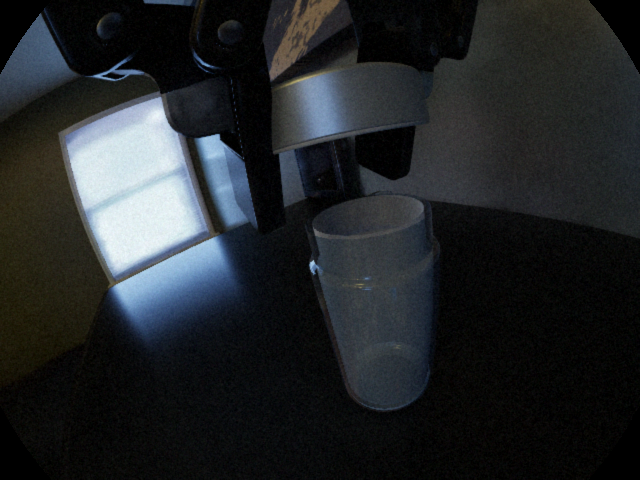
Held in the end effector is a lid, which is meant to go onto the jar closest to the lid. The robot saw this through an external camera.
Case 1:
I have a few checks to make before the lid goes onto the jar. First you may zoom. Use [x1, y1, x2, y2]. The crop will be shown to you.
[250, 40, 590, 380]
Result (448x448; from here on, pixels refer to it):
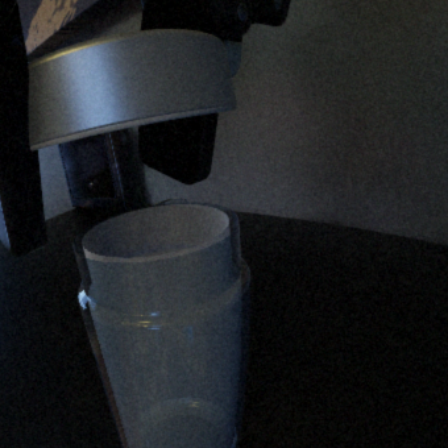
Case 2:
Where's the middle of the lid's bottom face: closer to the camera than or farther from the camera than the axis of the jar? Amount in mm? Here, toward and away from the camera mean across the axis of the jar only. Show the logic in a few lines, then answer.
Bottom at (123, 127), jar at (161, 269)
Gap along the axis ≈ 34.8 mm
Pushed straight on, it lands at (153, 284)
Its miss has a component of 14.0 px closer to the camera
Scale that way ≈ 1.92 px/mm
Offset = 14.0 / 1.92 = 7.3 mm
Final answer: 7.3 mm closer
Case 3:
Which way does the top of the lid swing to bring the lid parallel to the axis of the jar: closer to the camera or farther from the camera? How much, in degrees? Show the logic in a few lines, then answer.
If it were straight, the lid would be seen about 90° from end-on
It's seen about 90° from end-on
Its top leans 90 - 90 = 0°
Final answer: 0°
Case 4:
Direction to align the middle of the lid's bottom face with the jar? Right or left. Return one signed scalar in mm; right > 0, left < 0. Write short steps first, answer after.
Bottom at (123, 127), jar at (161, 269)
Gap along the axis ≈ 34.8 mm
Pushed straight on, it lands at (153, 284)
Its miss has a component of 10.0 px left
Scale that way ≈ 4.22 px/mm
Offset = 10.0 / 4.22 = 2.4 mm
Final answer: 2.4
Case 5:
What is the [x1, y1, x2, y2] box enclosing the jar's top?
[79, 237, 246, 318]
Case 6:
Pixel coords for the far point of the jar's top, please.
(155, 239)
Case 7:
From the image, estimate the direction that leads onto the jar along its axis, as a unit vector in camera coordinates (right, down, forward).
[0.22, 0.90, 0.38]
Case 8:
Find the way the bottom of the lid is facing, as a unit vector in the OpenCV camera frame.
[0.23, 0.89, 0.38]
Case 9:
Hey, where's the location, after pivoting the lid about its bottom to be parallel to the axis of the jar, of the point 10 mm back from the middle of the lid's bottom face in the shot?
(112, 79)
